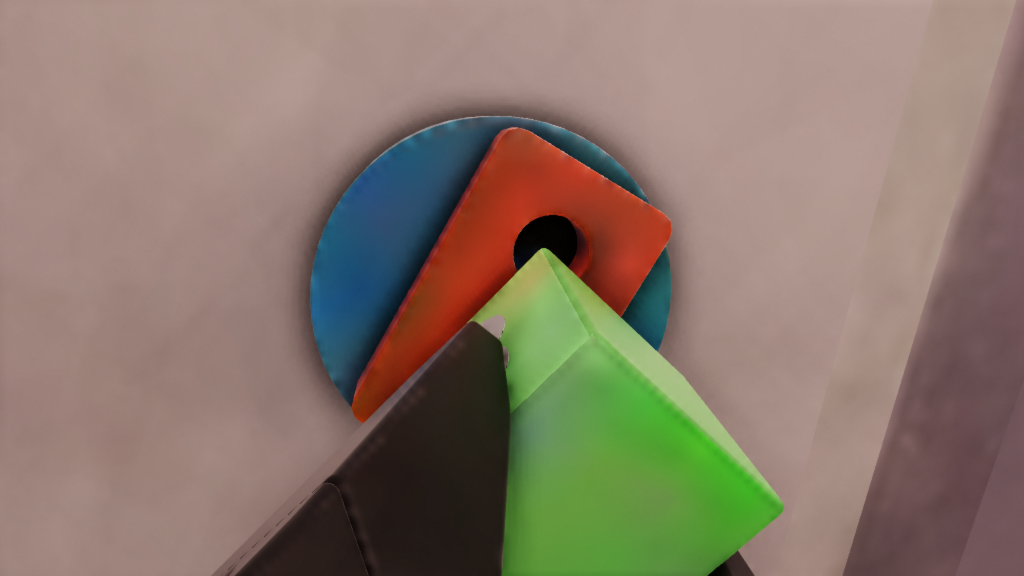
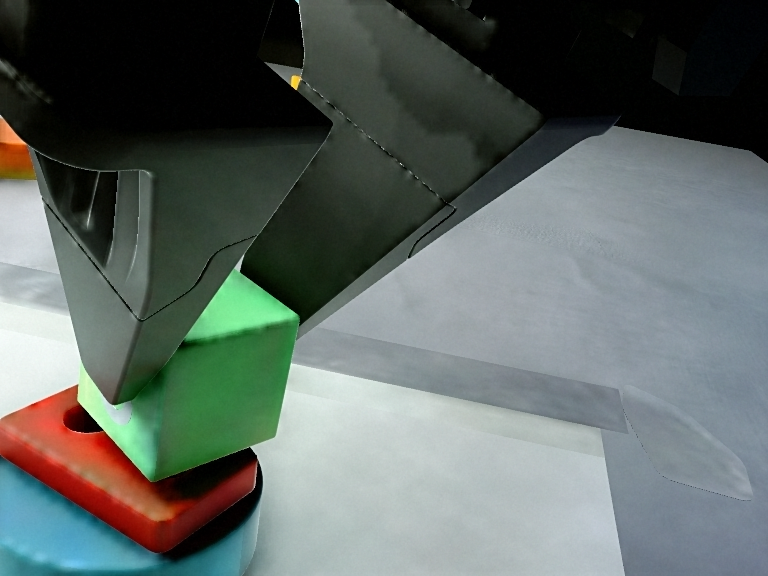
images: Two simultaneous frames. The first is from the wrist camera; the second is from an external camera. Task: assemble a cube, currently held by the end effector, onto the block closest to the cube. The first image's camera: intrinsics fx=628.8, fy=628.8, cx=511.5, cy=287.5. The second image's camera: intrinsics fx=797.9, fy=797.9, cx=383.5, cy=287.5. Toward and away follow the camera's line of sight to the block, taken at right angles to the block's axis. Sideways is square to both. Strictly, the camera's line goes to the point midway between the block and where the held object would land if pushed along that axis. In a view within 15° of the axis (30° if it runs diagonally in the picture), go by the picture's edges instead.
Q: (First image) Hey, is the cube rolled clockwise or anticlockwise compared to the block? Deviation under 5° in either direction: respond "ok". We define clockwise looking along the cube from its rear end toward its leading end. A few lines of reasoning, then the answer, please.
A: Across its leading end, its midline runs from (471, 454) to (617, 313)
Matched to the block, that would run from (489, 465) to (599, 300)
So it's rolled about 13° clockwise
Answer: clockwise
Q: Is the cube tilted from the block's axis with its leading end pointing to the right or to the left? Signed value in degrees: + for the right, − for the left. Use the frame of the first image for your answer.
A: 4
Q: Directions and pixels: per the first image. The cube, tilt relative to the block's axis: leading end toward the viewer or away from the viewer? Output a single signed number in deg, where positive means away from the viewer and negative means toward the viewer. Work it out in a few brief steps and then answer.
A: If it were straight, the cube would be seen about 26° from end-on
It's seen about 29° from end-on
Its rear end leans 29 - 26 = 3° away from the viewer, so its leading end points toward the viewer
Answer: -3
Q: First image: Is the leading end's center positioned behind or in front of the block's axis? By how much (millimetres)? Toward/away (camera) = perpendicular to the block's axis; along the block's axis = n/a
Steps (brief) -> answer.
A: The first image: leading end at (542, 385), block at (512, 320)
The second image: leading end at (177, 420), block at (128, 437)
Let g be the gap along the axis, d the offset away from the first image's camera, and s the offset to the right in the first image
s ≈ -0.2 mm
In the first image it looks 9.3 mm out along the axis: 0.34 g + 0.94 d = 9.3
In the second image it looks 3.0 mm out along the axis: 0.83 g + 0.09 d + 0.55 s = 3.0
Solving: g = 2.8 mm, d = 8.9 mm
Answer: behind, 8.9 mm
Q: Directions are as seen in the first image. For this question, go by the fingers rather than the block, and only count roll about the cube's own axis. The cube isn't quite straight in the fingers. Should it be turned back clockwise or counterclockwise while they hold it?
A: It should be turned back counterclockwise, 2 degrees.
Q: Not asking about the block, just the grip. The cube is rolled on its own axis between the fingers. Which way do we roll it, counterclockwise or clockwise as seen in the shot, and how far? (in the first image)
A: Counterclockwise, 2°
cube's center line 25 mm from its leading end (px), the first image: (582, 512)
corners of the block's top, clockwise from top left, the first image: (511, 117), (682, 223), (513, 493), (342, 418)
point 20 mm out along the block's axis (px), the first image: (543, 382)
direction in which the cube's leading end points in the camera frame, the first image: [-0.10, -0.32, 0.94]
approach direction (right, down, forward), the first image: [-0.15, -0.26, 0.95]
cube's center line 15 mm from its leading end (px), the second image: (186, 353)
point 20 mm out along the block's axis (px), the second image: (132, 341)
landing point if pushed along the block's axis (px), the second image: (176, 433)
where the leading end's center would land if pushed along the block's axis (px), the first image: (538, 377)
